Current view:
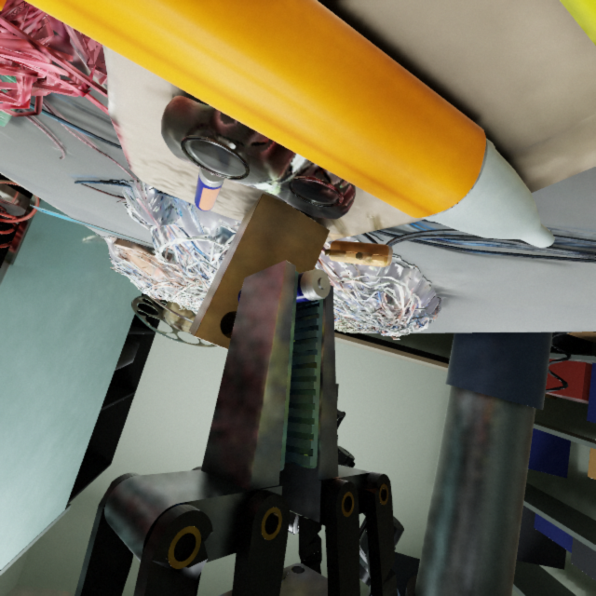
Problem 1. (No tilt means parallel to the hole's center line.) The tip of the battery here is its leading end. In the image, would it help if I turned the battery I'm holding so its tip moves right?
Yes
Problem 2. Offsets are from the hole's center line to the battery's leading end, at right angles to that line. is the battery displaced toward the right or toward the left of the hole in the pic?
toward the right
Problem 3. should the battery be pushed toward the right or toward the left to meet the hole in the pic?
toward the left
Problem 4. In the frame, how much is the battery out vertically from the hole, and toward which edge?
11.9 mm, toward the top edge
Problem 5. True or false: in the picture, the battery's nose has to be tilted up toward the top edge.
True
